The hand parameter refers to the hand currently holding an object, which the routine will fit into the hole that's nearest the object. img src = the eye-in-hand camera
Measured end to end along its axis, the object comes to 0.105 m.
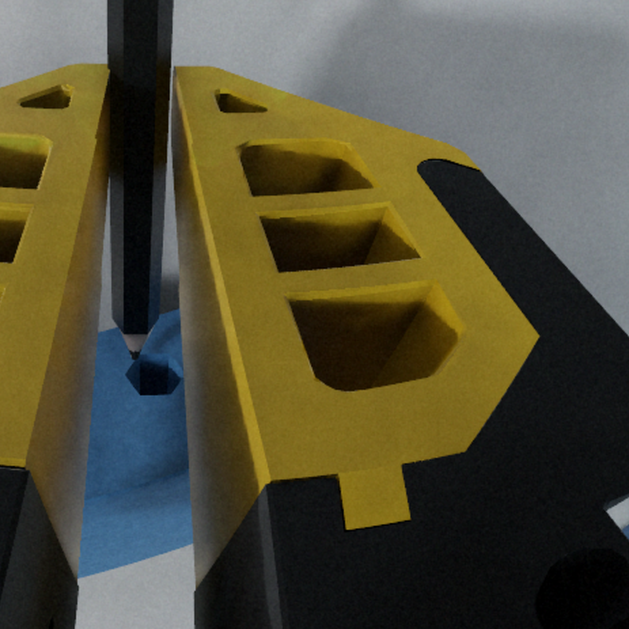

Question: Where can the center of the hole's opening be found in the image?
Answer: (155, 374)
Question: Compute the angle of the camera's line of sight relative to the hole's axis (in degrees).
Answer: 30
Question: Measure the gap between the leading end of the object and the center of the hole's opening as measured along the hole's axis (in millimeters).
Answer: 2.3
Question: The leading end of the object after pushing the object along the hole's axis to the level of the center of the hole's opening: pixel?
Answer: (134, 363)
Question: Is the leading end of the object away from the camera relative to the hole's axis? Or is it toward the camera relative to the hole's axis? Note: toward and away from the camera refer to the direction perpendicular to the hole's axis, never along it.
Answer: away
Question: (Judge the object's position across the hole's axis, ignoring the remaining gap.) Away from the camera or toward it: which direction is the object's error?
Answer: Away from the camera.
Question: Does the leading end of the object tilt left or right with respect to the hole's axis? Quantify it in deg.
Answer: 1° left
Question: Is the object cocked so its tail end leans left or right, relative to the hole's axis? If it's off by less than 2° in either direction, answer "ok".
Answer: ok
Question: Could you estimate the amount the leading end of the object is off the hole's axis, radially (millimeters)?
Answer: 4.1
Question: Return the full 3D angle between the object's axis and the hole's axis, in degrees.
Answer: 1
